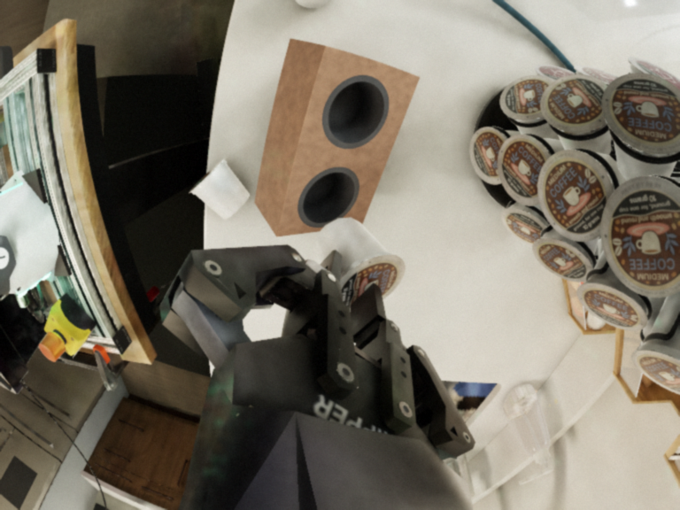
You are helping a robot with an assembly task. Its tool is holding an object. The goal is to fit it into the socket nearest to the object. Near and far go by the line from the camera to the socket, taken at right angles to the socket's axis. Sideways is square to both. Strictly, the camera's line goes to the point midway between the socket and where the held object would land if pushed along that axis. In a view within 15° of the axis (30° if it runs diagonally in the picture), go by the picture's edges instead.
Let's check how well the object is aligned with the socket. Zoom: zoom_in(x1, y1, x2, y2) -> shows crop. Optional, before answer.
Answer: zoom_in(230, 140, 410, 320)
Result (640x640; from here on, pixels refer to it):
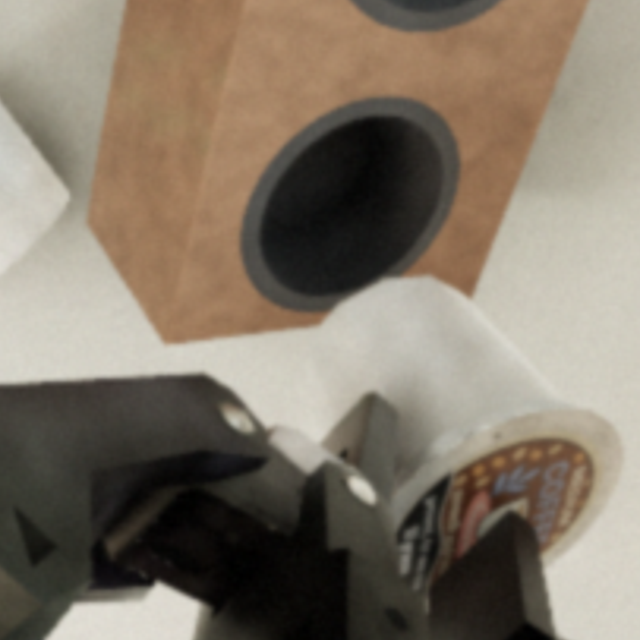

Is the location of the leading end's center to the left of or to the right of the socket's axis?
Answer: Left

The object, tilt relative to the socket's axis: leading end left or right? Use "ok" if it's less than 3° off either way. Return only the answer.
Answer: Right

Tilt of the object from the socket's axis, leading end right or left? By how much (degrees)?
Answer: 5.3° right

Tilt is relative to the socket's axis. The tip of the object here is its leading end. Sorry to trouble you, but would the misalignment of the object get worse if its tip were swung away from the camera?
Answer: Yes

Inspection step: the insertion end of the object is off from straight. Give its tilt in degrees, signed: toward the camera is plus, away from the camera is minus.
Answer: -4.4°
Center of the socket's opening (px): [354, 209]
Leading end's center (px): [384, 350]
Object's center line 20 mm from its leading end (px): [430, 419]
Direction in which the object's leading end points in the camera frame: [-0.42, -0.66, 0.62]
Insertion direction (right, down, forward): [-0.53, -0.63, 0.57]
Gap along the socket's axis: 34.9 mm
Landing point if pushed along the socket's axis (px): [299, 252]
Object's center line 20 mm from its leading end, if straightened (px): [441, 416]
